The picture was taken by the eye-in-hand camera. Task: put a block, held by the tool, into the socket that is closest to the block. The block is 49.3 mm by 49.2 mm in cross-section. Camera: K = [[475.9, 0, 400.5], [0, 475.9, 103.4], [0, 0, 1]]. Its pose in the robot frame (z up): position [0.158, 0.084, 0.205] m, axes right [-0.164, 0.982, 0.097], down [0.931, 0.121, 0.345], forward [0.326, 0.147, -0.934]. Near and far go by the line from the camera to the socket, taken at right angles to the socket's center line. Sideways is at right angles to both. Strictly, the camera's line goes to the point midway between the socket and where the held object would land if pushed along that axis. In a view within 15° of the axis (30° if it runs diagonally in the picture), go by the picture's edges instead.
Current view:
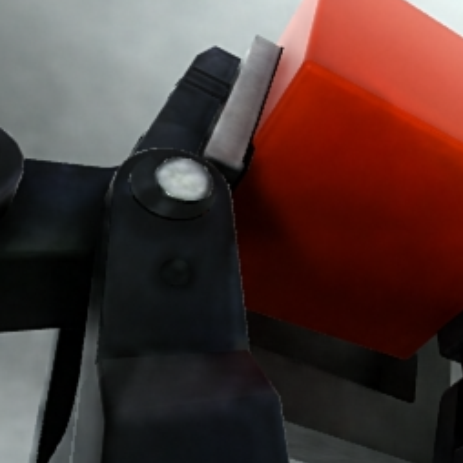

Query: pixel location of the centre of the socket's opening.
(336, 257)
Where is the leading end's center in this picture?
(309, 226)
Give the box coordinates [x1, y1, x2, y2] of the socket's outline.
[189, 139, 428, 405]
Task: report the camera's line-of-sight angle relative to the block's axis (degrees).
48 degrees
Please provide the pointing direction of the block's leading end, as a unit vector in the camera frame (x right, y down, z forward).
[-0.56, 0.71, 0.42]
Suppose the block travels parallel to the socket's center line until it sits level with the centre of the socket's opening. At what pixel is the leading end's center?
(296, 241)
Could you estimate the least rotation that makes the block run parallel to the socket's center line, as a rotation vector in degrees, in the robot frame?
[4, 9, 1]
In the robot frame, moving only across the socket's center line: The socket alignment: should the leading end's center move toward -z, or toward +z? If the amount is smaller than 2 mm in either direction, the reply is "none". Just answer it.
none
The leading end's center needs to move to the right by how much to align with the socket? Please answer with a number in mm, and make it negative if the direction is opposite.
9.5
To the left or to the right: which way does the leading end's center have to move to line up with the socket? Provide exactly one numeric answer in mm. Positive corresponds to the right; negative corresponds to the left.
9.5
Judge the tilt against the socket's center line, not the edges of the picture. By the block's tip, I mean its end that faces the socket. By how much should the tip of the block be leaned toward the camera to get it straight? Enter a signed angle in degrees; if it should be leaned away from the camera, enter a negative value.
-10°
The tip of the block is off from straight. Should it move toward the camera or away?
away
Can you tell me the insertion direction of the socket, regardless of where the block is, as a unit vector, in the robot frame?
[0.86, -0.36, -0.37]
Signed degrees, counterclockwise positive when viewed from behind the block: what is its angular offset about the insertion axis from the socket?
+5
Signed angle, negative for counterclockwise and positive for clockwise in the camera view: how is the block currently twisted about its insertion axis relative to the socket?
-5°
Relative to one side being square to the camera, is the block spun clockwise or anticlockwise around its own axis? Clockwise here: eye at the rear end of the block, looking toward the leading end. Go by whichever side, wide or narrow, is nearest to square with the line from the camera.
Anticlockwise
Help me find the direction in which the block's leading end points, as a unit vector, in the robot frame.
[0.89, -0.41, -0.20]
